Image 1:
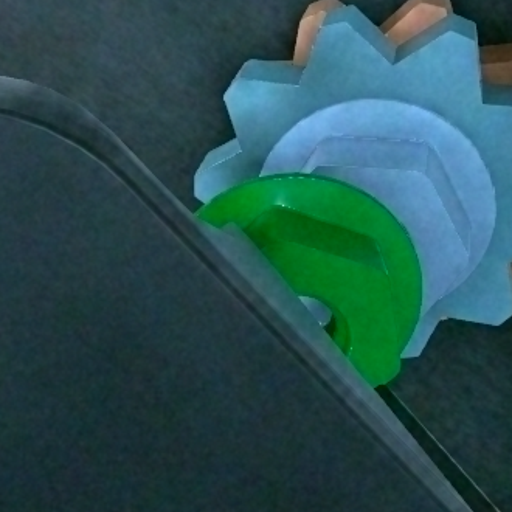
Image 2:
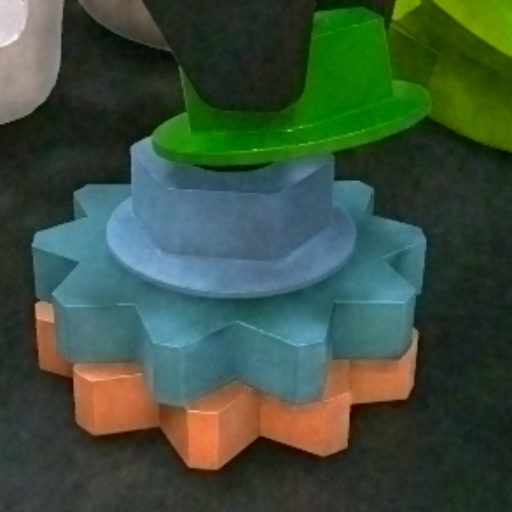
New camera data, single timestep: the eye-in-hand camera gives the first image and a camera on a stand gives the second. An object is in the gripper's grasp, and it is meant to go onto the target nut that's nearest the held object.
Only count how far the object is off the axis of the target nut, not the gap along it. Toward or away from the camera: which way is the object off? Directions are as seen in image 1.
Away from the camera
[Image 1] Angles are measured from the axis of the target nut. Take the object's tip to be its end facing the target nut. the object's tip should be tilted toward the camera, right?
yes
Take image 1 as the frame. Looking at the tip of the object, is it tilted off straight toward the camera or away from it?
Away
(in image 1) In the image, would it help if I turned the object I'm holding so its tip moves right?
Yes
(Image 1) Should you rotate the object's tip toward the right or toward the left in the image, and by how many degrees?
Toward the right, 11.7°
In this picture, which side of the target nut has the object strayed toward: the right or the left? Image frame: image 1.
It has strayed toward the left.
